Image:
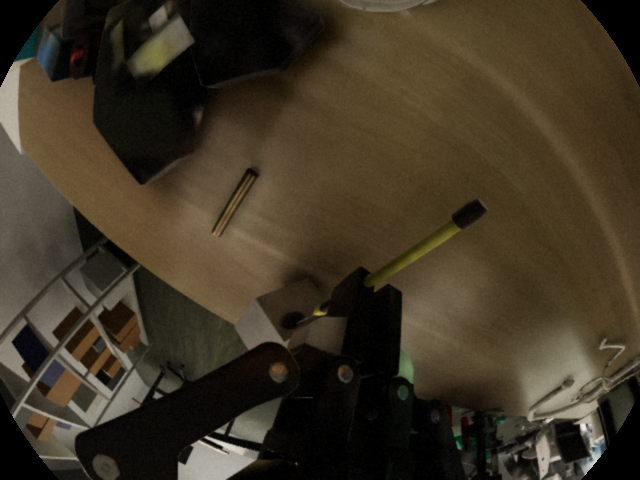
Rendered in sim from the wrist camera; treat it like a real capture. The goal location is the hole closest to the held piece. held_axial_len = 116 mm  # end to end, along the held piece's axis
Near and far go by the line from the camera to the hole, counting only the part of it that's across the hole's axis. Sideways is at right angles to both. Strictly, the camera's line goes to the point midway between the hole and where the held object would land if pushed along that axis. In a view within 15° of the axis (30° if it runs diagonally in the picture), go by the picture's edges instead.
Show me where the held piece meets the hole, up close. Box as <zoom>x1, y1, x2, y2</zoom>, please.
<zoom>250, 260, 350, 360</zoom>
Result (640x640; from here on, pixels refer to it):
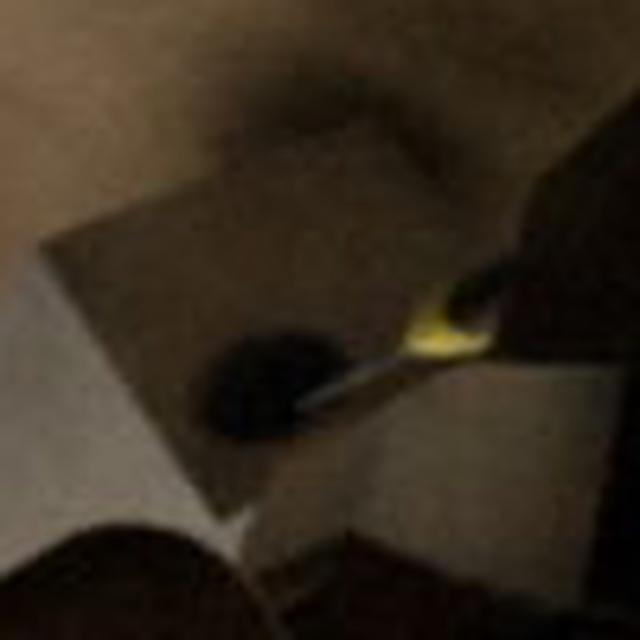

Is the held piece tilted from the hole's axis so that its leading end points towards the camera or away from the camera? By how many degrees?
Away, 10.3°

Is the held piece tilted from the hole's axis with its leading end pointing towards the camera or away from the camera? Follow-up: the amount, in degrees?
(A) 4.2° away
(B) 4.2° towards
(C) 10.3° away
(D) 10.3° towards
C

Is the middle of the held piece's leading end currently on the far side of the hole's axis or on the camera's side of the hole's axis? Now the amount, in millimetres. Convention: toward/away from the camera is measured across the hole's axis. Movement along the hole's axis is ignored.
Camera's side, 5.7 mm

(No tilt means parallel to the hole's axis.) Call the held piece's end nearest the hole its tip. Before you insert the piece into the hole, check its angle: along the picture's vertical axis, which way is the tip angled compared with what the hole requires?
Up

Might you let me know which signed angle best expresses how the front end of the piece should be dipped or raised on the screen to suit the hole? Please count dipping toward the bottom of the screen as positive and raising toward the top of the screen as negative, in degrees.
+6.1°

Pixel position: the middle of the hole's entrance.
(274, 387)

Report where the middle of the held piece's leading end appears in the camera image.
(291, 409)

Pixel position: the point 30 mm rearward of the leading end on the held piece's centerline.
(461, 315)

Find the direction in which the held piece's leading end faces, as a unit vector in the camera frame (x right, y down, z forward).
[-0.51, 0.51, 0.69]

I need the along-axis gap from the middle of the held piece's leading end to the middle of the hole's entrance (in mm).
6.6 mm

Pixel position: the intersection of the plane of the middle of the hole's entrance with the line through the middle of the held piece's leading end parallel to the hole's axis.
(258, 437)

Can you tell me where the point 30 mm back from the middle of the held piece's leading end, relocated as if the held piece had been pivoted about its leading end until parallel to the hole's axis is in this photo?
(472, 249)
